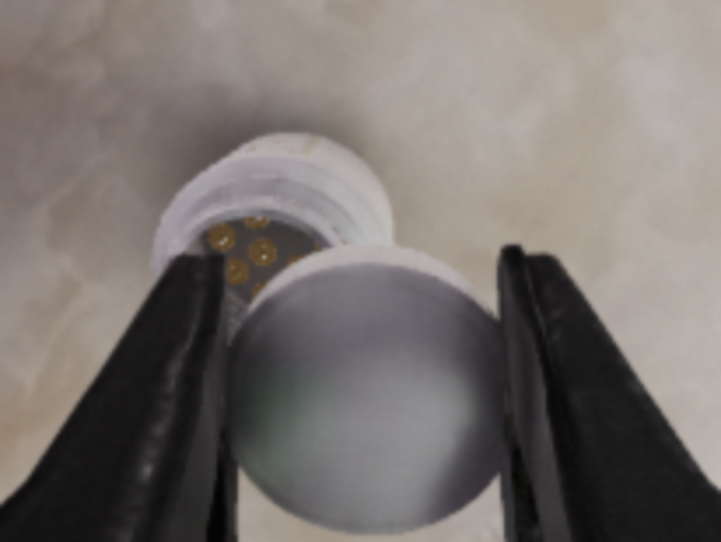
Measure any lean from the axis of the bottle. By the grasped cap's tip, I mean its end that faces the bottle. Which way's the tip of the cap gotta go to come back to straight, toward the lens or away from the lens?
Toward

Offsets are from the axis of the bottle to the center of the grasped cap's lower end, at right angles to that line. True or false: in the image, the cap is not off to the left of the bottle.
True

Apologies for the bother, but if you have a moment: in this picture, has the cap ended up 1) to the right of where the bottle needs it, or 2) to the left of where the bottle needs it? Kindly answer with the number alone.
1

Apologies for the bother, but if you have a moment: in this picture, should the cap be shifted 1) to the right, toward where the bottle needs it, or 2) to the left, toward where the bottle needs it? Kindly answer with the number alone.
2
